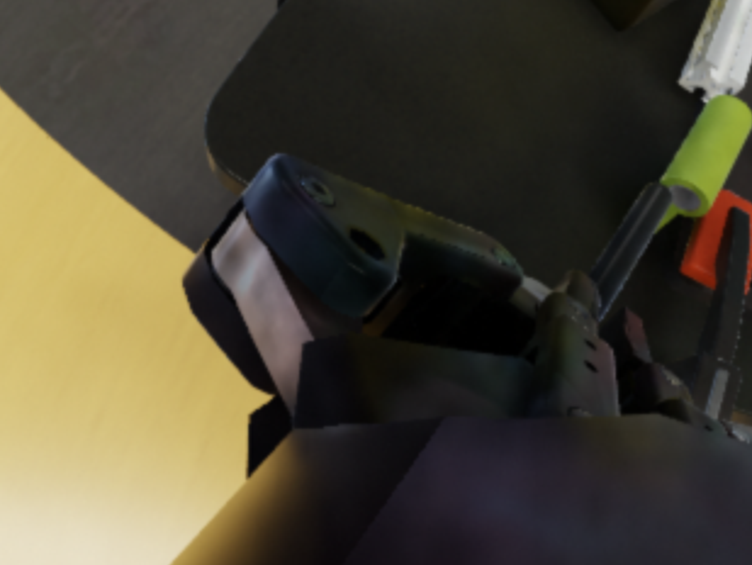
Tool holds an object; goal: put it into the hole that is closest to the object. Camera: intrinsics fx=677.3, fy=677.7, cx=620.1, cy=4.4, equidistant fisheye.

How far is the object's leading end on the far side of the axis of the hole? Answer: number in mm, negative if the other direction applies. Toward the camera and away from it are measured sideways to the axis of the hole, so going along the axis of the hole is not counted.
-2
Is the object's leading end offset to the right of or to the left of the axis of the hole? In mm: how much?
left, 7 mm
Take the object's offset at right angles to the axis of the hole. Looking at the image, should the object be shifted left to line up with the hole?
No
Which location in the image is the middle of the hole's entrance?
[683, 198]
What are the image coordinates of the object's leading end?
[661, 189]
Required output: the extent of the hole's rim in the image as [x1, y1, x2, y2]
[668, 186, 698, 209]
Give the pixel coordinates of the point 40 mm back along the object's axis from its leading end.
[603, 283]
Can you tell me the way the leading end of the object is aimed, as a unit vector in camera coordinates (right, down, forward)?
[0.45, -0.50, 0.74]
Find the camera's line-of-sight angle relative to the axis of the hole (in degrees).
54°
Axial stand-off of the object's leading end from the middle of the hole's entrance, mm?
3 mm
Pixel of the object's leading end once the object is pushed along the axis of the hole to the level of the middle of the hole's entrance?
[665, 183]
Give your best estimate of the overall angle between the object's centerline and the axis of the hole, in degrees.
2°
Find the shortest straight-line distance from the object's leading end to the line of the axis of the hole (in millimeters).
8 mm
